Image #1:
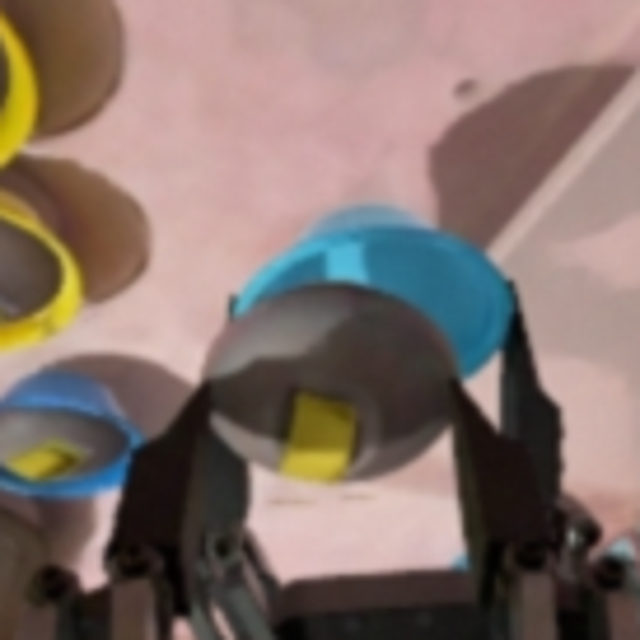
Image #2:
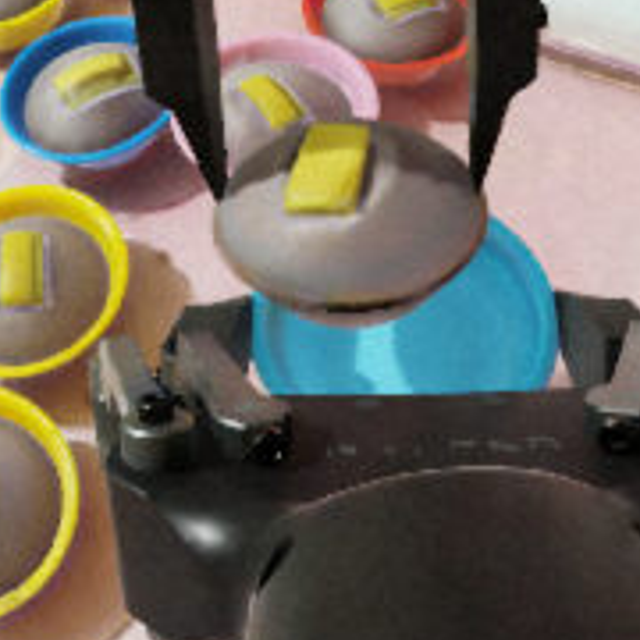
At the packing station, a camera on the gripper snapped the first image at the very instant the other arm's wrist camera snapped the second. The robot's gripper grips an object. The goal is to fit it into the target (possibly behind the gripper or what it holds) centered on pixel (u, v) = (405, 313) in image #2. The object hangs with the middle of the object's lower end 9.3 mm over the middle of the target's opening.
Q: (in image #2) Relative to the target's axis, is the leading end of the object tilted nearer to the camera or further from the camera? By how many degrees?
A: Nearer, 12°
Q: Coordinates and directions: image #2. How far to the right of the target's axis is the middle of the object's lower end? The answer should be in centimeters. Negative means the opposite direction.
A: -1.2
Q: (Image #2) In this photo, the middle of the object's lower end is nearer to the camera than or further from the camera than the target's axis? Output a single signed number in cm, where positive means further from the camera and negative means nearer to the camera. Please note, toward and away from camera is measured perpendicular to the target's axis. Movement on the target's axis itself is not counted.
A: 0.7
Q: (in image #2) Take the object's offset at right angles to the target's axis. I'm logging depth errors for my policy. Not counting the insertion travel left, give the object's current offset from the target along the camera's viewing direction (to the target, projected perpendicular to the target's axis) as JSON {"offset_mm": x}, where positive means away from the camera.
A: {"offset_mm": 7}
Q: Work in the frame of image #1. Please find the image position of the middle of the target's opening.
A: x=375, y=331
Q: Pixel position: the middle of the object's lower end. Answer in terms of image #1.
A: x=333, y=343
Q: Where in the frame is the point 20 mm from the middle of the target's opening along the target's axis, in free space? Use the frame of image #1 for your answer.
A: x=382, y=392
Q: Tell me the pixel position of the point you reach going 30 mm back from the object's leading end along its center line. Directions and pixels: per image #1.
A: x=333, y=426
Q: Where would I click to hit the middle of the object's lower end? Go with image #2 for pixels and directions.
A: x=356, y=266
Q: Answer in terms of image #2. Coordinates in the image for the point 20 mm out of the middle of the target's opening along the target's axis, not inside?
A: x=408, y=268
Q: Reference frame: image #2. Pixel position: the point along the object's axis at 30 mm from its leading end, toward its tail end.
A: x=347, y=167
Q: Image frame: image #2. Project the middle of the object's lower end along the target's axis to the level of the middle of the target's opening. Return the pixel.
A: x=356, y=287
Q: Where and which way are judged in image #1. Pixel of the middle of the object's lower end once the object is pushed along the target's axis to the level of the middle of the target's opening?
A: x=331, y=315
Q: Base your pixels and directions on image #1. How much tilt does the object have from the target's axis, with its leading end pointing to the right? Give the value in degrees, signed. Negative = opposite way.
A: 2
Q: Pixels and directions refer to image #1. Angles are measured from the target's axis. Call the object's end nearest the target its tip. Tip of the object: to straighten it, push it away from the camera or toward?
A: Toward
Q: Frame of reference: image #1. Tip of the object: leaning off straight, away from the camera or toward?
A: Away
